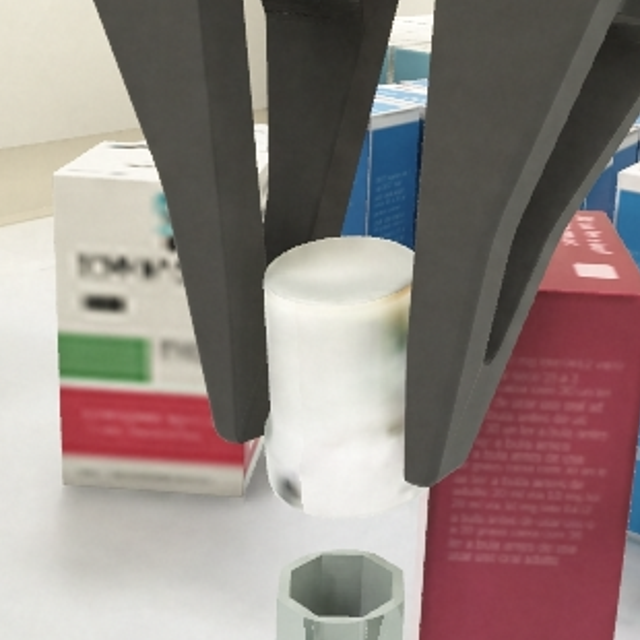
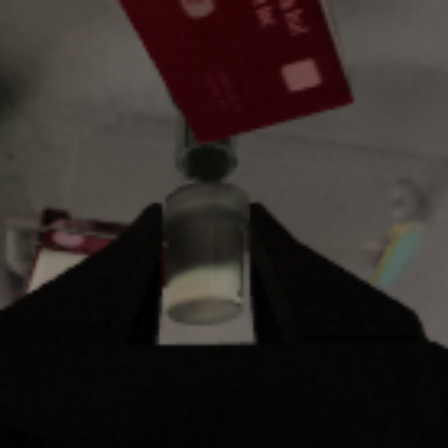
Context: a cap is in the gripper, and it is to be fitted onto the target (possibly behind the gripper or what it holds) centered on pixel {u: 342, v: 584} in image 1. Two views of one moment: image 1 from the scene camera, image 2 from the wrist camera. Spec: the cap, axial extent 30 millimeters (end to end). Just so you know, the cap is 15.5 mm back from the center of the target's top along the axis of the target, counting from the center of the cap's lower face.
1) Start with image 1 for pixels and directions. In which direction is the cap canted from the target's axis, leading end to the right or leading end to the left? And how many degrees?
5 degrees right
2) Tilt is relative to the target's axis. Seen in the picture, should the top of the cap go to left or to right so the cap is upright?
right
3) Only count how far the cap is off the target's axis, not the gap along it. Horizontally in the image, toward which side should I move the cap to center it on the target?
The left.
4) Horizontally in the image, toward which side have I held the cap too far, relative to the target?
The right.
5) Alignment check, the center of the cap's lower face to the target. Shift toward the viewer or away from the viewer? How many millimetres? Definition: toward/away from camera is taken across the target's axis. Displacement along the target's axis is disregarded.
2.6 mm toward
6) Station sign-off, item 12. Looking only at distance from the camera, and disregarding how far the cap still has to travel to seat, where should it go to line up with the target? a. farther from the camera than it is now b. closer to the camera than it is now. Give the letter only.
b
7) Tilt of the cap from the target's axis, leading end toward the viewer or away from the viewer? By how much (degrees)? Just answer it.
10 degrees away
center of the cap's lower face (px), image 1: [356, 468]
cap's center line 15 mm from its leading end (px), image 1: [350, 371]
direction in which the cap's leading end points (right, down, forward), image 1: [0.02, 0.90, 0.44]
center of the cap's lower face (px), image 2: [206, 200]
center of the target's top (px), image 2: [207, 163]
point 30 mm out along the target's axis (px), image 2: [206, 253]
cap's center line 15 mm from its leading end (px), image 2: [206, 254]
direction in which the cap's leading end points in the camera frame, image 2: [-0.01, -0.79, 0.61]
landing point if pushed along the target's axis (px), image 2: [207, 156]
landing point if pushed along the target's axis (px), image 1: [351, 573]
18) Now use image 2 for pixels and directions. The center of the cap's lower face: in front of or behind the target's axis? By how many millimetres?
2.8 mm in front
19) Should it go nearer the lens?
No
